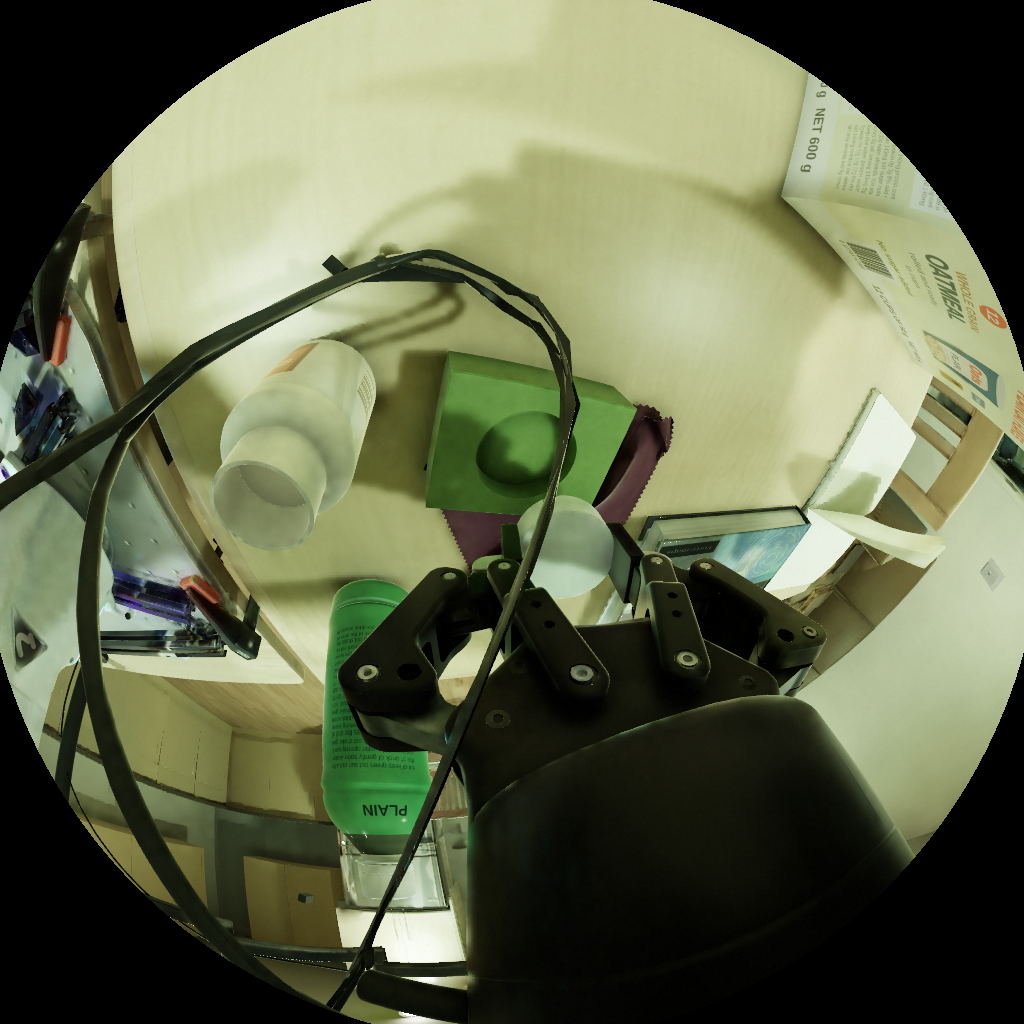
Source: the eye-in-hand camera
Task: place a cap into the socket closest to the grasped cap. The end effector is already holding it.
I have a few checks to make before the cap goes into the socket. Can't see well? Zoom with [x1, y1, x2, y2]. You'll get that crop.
[400, 380, 700, 680]
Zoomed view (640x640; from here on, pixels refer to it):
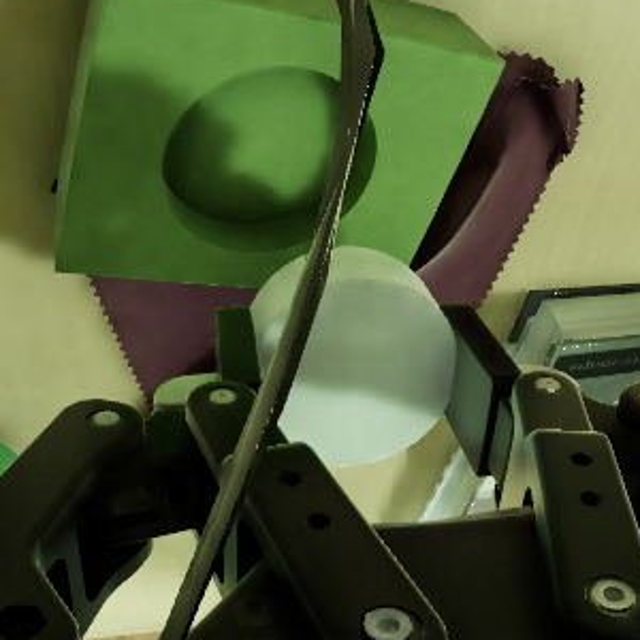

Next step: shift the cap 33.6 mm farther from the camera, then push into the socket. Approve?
Not yet. That move goes the wrong way. Tilt the cap's back end 22° farther from the camera, pivoting on its leading end. Shift the cap 33.6 mm closer to the camera. Then slide it straight in.
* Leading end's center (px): [341, 339]
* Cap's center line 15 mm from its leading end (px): [352, 371]
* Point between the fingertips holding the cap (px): [341, 342]
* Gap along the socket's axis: 24.2 mm
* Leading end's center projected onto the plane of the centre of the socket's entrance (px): [313, 269]
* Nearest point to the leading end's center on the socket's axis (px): [299, 234]
